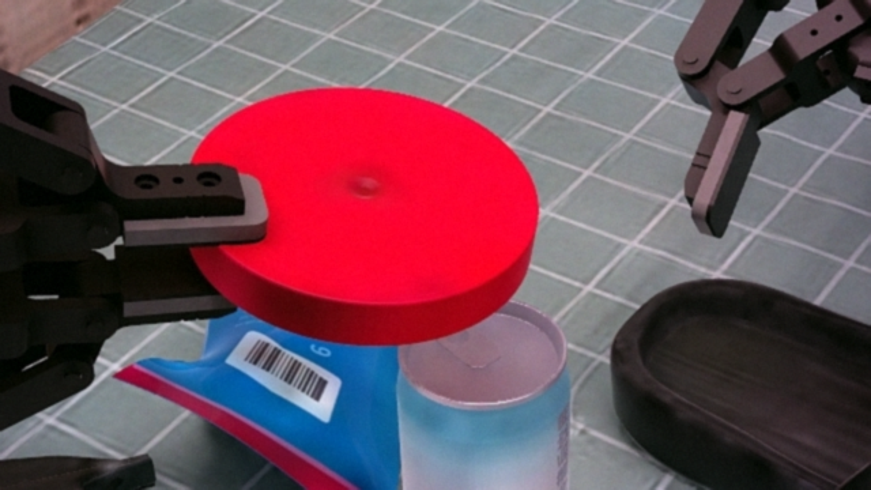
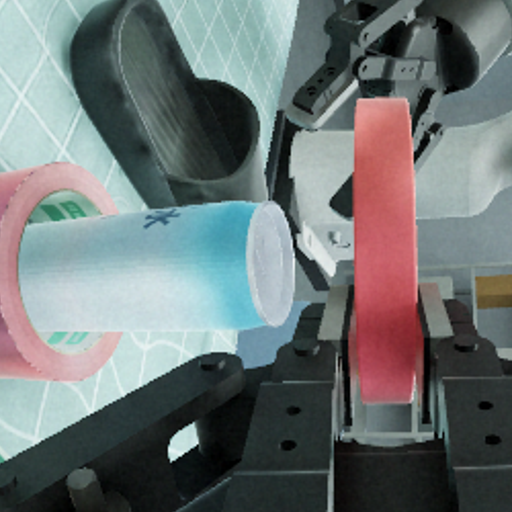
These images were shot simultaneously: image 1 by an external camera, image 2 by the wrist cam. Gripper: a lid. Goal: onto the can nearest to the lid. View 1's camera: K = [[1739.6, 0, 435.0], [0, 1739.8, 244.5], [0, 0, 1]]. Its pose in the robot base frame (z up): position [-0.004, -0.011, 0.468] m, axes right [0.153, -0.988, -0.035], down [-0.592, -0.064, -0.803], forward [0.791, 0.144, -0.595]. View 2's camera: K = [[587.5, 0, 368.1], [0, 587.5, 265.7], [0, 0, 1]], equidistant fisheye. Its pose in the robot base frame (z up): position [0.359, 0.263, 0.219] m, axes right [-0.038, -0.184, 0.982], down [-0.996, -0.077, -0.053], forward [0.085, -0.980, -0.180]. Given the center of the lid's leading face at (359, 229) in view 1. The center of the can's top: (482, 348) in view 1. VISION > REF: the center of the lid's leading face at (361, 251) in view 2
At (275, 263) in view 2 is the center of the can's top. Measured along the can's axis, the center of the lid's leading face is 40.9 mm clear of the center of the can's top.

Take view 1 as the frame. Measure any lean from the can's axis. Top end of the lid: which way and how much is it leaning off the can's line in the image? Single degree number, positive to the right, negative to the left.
8°
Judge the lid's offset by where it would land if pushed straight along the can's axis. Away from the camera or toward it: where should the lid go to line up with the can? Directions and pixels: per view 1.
Toward it
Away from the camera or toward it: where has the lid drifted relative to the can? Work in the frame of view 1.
Away from it
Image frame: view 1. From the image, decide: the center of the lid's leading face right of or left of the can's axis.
Left
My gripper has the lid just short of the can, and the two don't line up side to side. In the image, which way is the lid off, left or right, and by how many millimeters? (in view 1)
Left, 33 mm
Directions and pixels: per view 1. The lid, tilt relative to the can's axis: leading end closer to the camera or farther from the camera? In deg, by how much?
Farther, 3°
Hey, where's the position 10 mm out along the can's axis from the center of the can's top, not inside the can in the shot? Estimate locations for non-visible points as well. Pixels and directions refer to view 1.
(481, 321)
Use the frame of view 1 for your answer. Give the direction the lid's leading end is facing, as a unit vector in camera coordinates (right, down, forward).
[-0.11, 0.77, 0.63]
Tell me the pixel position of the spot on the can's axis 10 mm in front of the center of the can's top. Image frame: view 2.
(300, 262)
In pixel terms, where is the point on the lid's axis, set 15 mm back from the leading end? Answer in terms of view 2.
(408, 250)
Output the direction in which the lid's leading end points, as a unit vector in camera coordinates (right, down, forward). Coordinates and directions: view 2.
[-1.00, 0.02, 0.03]
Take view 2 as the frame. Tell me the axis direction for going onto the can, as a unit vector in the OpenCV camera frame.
[-0.98, 0.05, 0.18]
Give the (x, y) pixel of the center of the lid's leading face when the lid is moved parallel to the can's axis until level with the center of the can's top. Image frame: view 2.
(242, 258)
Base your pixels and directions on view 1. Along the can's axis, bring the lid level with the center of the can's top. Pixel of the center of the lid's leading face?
(368, 342)
